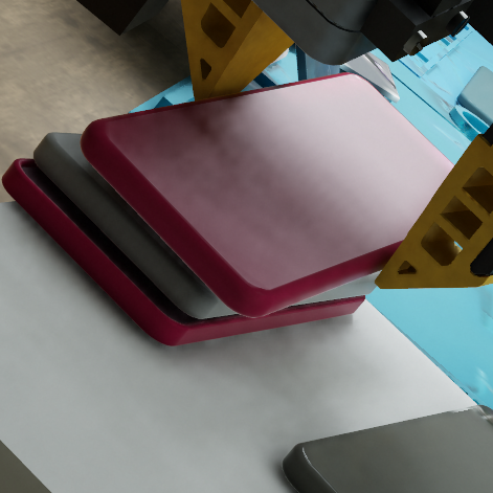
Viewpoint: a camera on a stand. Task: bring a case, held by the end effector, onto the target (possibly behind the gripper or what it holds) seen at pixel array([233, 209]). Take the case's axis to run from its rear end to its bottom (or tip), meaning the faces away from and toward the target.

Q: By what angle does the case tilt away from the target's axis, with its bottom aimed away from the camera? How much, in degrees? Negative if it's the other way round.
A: 10.7
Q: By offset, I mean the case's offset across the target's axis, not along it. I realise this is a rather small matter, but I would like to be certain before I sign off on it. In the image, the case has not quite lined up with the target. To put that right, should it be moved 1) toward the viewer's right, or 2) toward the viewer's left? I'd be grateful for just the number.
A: 2
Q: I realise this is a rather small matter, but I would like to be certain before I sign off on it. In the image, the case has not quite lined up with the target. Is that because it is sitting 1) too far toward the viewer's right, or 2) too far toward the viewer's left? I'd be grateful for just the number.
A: 1
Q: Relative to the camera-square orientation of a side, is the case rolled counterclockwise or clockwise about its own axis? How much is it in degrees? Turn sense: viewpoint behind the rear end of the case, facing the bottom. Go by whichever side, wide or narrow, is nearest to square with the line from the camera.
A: clockwise, 17.6°
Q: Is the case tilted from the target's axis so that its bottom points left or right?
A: right
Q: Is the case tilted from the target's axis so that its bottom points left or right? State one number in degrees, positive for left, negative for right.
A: -2.3
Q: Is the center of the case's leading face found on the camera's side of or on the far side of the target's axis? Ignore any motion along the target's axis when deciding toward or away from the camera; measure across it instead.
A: camera's side
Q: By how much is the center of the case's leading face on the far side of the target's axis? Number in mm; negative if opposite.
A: -8.8
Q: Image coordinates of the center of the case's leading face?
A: [298, 191]
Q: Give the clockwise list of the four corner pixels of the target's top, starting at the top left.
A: [42, 127], [250, 139], [391, 276], [211, 299]
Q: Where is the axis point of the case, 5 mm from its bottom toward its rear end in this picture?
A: [307, 179]
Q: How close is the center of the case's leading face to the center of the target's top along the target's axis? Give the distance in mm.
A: 19.2 mm
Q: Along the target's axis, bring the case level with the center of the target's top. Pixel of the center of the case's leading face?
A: [257, 239]
